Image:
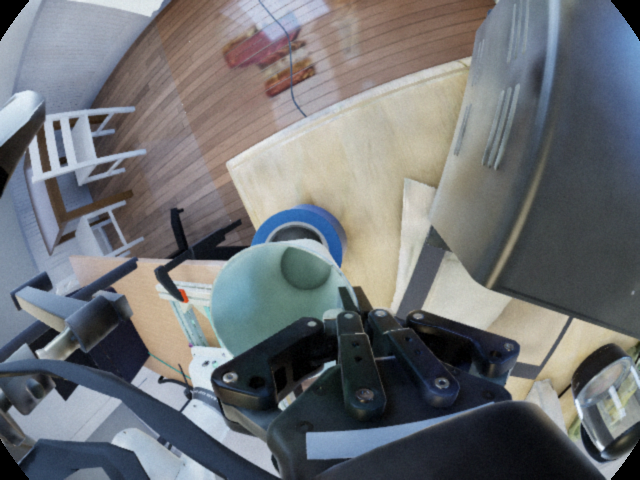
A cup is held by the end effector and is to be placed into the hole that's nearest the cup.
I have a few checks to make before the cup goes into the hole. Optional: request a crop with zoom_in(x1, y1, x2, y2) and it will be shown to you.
zoom_in(230, 200, 380, 350)
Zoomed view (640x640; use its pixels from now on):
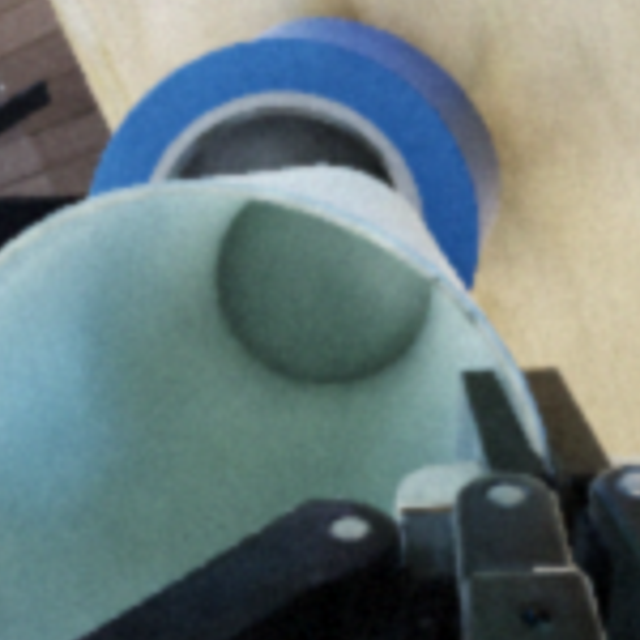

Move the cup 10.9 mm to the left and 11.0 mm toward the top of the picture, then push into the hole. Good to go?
No. Tilt the cup's back end 7° to the right and 14° toward the top of the picture, pivoting on its leading end. Then make that move, and push it straight in.

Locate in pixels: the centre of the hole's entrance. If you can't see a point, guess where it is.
(281, 233)

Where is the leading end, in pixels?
(324, 278)

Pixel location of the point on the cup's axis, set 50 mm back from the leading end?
(296, 339)

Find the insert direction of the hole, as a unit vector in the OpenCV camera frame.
[-0.06, 0.09, 0.99]

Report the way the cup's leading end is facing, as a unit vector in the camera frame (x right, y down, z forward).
[0.06, -0.15, 0.99]

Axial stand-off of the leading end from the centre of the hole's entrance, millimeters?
Unclear when looking along the axis: roughly 0 to 15 mm. A side view would settle it.

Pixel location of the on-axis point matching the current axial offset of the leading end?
(280, 232)
